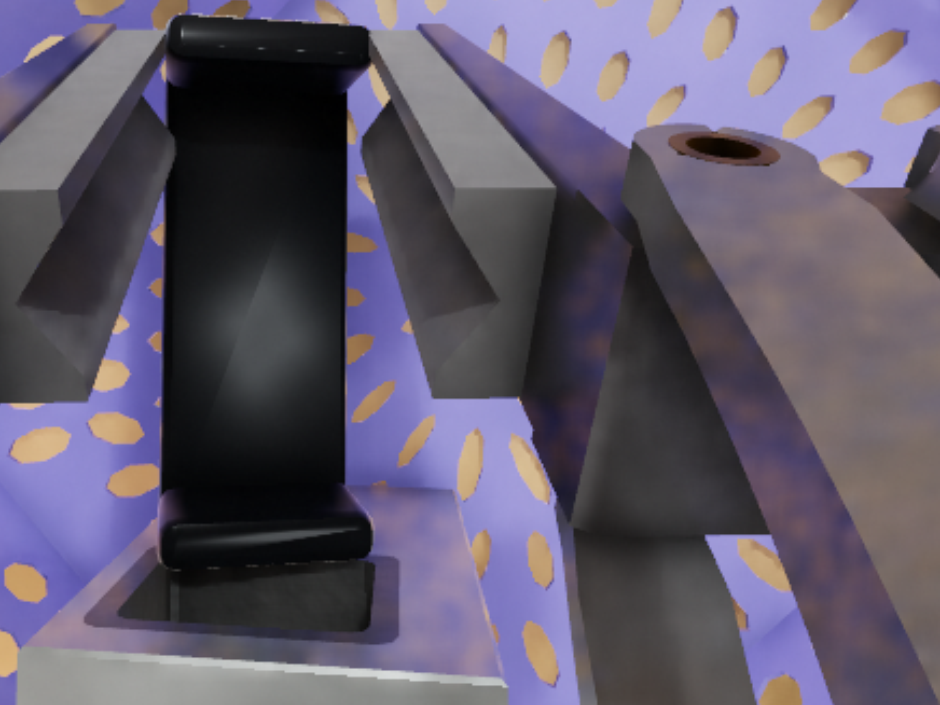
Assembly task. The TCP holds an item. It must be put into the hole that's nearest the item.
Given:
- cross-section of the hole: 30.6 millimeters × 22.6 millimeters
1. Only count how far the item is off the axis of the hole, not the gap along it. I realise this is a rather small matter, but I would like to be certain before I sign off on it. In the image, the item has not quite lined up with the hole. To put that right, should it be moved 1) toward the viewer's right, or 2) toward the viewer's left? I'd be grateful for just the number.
2
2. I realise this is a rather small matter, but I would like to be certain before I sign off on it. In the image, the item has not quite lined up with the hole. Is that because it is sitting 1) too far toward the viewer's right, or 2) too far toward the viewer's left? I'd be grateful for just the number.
1
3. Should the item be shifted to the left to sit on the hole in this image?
Yes
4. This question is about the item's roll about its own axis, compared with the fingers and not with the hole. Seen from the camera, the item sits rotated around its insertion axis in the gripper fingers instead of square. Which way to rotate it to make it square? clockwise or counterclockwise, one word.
clockwise
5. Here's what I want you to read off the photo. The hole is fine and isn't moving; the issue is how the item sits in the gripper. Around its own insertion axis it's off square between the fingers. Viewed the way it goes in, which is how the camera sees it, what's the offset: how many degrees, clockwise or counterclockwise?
8 degrees counterclockwise
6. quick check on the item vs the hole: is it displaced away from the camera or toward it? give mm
away from the camera, 13.4 mm
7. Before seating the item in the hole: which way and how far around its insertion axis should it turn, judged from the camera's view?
clockwise 17°
